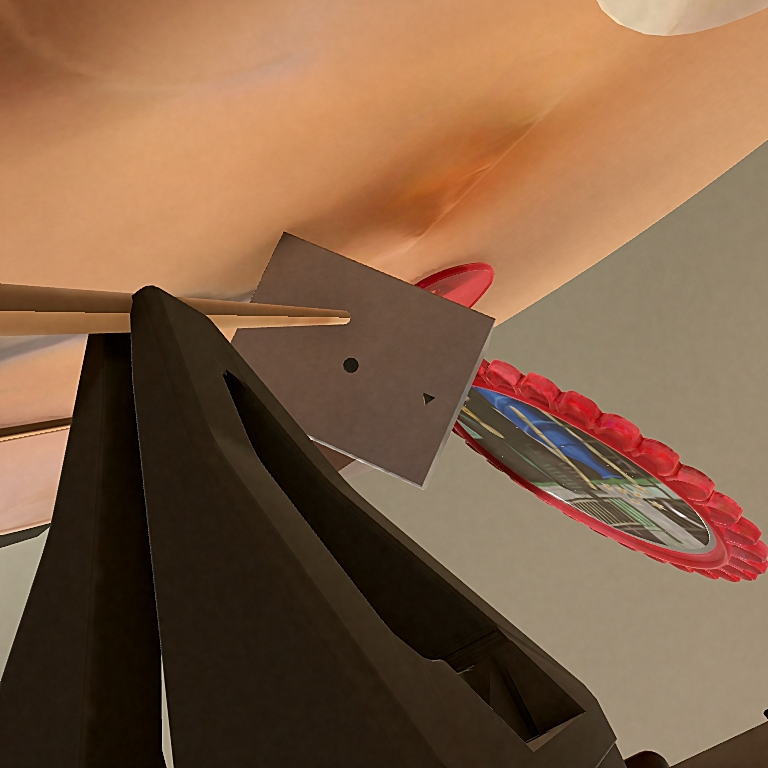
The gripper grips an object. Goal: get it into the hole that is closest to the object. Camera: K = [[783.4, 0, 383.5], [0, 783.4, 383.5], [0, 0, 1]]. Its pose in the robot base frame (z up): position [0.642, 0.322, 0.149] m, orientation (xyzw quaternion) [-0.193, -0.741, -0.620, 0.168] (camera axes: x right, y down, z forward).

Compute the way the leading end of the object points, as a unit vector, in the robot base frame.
[-0.21, 0.97, -0.15]
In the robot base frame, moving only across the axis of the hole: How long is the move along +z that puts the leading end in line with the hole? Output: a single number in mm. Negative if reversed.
+6
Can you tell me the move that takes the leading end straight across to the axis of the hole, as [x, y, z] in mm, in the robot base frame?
[5.6, 0.0, 6.2]
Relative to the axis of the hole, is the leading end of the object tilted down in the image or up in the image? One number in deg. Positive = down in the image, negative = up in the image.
-13
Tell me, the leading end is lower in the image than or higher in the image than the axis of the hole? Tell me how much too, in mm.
8 mm higher
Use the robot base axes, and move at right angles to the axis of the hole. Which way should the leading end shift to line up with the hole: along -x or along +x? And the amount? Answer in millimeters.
6 mm +x
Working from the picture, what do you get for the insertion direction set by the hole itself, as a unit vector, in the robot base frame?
[0.00, 1.00, 0.00]
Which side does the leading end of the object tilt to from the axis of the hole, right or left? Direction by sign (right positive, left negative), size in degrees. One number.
+6
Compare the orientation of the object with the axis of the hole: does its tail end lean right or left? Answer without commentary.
left
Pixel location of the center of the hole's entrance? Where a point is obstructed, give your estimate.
x=350, y=365
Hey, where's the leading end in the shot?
x=343, y=317
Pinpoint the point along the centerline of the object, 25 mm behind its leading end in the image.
x=321, y=316
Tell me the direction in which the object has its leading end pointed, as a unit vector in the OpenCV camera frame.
[0.18, -0.08, 0.98]
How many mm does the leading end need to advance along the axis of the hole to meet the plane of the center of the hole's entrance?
Hard to tell from nearly end-on: roughly 15 to 42 mm. A look from the side would help.
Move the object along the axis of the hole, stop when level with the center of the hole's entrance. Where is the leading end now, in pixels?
x=356, y=340
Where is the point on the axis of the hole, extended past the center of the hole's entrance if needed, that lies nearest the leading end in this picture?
x=337, y=345
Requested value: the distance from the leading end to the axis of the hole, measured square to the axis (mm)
8
